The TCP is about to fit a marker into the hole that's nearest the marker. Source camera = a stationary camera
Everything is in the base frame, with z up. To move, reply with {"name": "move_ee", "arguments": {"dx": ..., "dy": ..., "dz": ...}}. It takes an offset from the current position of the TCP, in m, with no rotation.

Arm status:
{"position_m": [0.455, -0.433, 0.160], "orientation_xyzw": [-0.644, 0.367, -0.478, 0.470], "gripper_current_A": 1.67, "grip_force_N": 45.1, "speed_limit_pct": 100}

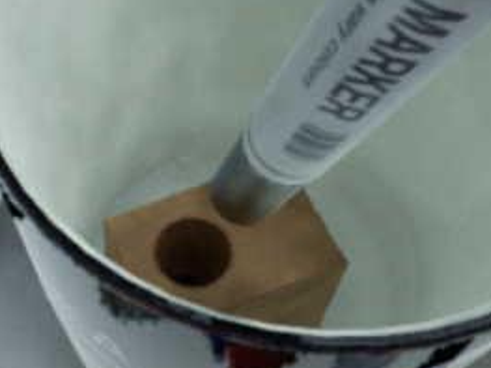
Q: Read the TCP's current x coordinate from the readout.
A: 0.455 m
